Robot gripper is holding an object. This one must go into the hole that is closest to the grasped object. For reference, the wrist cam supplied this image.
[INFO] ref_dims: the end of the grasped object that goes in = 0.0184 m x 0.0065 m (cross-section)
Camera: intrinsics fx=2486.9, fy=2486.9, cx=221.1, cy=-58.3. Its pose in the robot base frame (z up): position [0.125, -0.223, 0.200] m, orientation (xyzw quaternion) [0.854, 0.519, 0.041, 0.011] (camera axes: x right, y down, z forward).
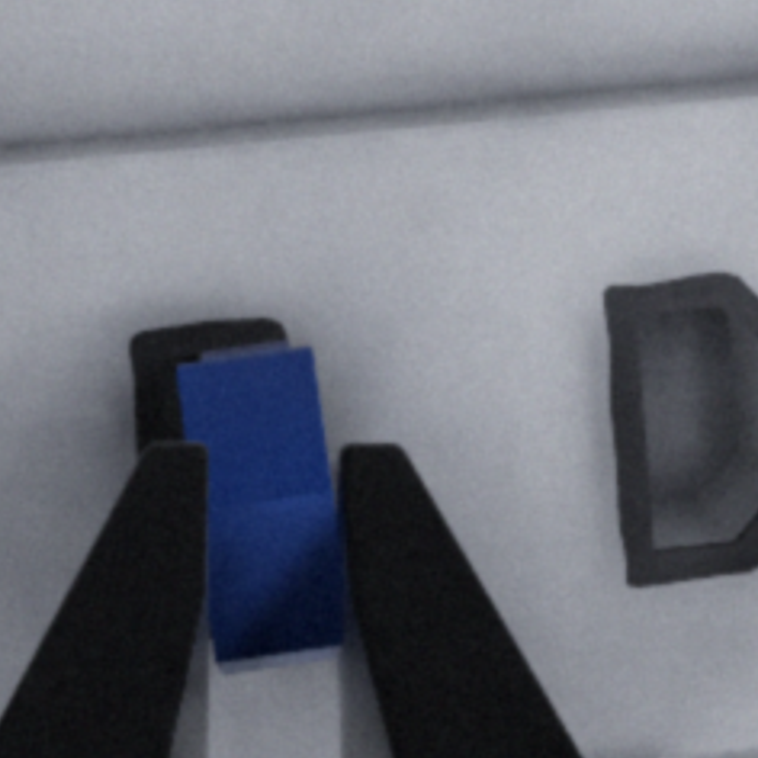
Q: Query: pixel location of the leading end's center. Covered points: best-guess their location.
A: (263, 468)

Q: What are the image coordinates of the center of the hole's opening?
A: (219, 479)

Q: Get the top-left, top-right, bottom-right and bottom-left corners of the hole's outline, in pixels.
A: (158, 357), (258, 347), (279, 601), (180, 611)

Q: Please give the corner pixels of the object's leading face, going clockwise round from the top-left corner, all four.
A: (201, 351), (289, 338), (325, 585), (238, 598)

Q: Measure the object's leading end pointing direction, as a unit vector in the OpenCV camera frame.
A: [0.00, -0.04, 1.00]

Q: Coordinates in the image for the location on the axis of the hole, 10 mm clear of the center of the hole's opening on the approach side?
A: (227, 518)

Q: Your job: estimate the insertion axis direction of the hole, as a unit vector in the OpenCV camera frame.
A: [-0.06, -0.06, 1.00]

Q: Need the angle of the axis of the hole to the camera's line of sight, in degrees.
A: 16.1°

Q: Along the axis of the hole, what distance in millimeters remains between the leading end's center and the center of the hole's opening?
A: 5 mm

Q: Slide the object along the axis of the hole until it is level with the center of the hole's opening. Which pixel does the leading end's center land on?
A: (259, 450)

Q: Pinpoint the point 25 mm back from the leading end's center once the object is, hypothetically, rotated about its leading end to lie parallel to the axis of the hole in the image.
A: (293, 576)

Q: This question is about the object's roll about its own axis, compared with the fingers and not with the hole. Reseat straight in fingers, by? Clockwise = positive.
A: +8.5°

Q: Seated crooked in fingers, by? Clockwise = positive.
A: -8.5°

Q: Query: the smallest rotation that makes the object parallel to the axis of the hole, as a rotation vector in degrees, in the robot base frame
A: [-2, 2, 0]

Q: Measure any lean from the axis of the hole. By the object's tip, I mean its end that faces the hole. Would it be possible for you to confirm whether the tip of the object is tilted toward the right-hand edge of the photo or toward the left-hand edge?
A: It is tilted toward the right-hand edge.

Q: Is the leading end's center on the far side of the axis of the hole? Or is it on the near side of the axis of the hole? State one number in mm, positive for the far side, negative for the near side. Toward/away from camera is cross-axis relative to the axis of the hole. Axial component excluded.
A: -1

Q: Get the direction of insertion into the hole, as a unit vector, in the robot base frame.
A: [0.00, 0.00, -1.00]

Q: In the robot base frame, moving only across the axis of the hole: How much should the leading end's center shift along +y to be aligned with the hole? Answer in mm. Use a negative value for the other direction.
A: -4

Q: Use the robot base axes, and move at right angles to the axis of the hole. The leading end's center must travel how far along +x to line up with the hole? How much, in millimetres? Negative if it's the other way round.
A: +1

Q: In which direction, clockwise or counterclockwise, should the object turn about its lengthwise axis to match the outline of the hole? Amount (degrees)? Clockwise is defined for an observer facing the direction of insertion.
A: Clockwise, 3.6°

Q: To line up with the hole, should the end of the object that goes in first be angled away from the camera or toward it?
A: toward

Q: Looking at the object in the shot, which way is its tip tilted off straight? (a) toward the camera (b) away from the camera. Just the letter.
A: b
